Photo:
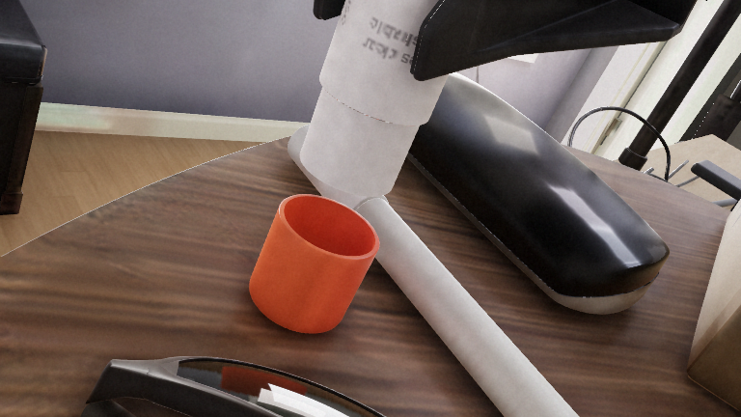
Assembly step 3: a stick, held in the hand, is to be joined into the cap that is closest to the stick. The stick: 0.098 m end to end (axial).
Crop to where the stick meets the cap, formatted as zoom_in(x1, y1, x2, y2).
zoom_in(190, 0, 540, 350)
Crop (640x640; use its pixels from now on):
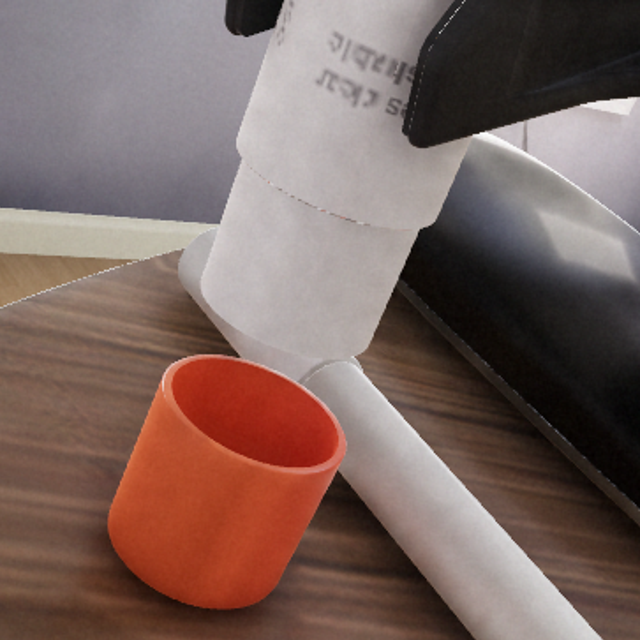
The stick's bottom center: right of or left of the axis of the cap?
left
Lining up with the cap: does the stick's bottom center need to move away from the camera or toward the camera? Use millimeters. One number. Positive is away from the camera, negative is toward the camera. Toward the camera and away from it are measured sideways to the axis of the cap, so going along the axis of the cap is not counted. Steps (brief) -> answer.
Bottom at (286, 309), cap at (256, 410)
Gap along the axis ≈ 14.5 mm
Pushed straight in, it lands at (246, 397)
Its miss has a component of 7.6 px away from the camera
Scale that way ≈ 3.6 px/mm
Offset = 7.6 / 3.6 = 2.1 mm
Answer: -2.1
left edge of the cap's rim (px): (174, 373)
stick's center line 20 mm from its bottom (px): (339, 171)
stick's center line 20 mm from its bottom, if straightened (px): (347, 174)
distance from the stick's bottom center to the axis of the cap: 2.9 mm
